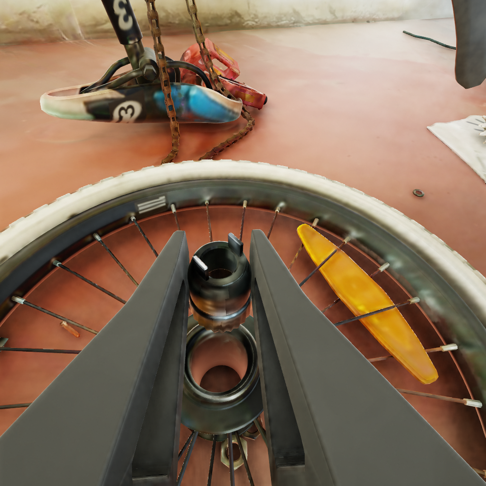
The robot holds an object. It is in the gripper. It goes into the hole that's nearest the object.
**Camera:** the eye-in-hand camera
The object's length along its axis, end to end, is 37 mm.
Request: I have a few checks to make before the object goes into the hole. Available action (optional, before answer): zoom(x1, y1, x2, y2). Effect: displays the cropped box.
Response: zoom(90, 210, 310, 430)
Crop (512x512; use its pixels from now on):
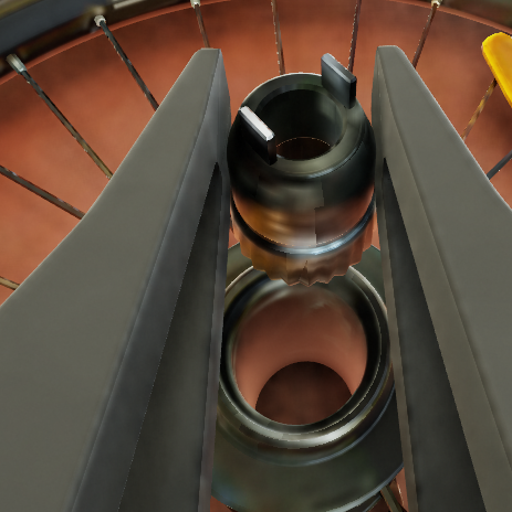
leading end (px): (306, 224)
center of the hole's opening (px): (298, 340)
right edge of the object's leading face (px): (372, 219)
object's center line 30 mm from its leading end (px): (300, 124)
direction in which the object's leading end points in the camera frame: [-0.03, 0.63, 0.78]
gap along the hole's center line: 33 mm
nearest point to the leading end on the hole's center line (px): (293, 274)
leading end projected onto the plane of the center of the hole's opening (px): (308, 297)

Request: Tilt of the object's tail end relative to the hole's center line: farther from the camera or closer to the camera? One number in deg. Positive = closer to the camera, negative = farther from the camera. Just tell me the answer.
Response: +0.4

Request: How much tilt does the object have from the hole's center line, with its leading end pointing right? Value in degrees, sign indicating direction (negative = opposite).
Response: +0.5

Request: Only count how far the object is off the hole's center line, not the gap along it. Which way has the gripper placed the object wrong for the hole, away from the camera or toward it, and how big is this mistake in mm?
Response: Away from the camera, 9 mm.
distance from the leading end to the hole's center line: 9 mm
